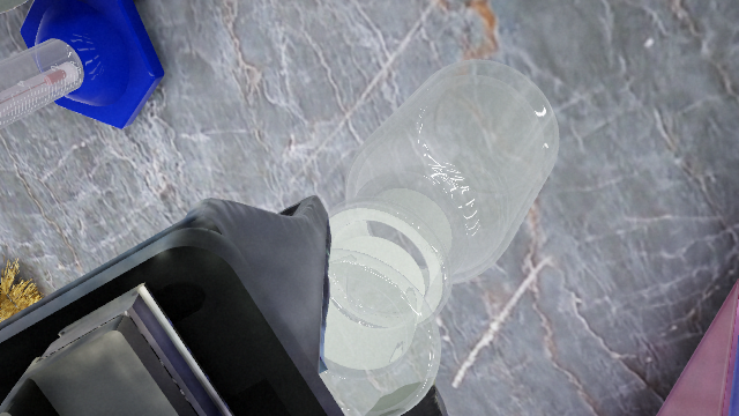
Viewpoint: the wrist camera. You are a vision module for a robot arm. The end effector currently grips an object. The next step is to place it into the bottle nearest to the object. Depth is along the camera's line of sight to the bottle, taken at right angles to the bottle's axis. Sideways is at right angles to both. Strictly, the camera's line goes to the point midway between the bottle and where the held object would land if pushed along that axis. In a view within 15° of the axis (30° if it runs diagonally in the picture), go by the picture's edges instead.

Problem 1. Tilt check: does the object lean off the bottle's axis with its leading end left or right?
left
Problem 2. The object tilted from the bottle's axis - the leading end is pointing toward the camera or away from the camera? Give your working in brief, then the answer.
If it were straight, the object would be seen about 42° from end-on
It's seen about 33° from end-on
Its tail end leans 42 - 33 = 9° toward the camera, so its leading end points away from the camera
Answer: away
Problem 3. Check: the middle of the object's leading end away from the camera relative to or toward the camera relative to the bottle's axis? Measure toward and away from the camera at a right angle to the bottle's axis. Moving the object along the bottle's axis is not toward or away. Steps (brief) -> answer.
Leading end at (373, 283), bottle at (376, 269)
Gap along the axis ≈ 11.2 mm
Pushed straight in, it lands at (393, 256)
Its miss has a component of 20.8 px toward the camera
Scale that way ≈ 3.4 px/mm
Offset = 20.8 / 3.4 = 6.1 mm
Answer: toward
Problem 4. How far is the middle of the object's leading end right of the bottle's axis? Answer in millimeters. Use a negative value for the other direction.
1.2
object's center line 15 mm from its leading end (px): (352, 320)
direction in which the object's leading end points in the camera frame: [0.27, -0.41, 0.87]
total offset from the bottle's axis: 6.3 mm
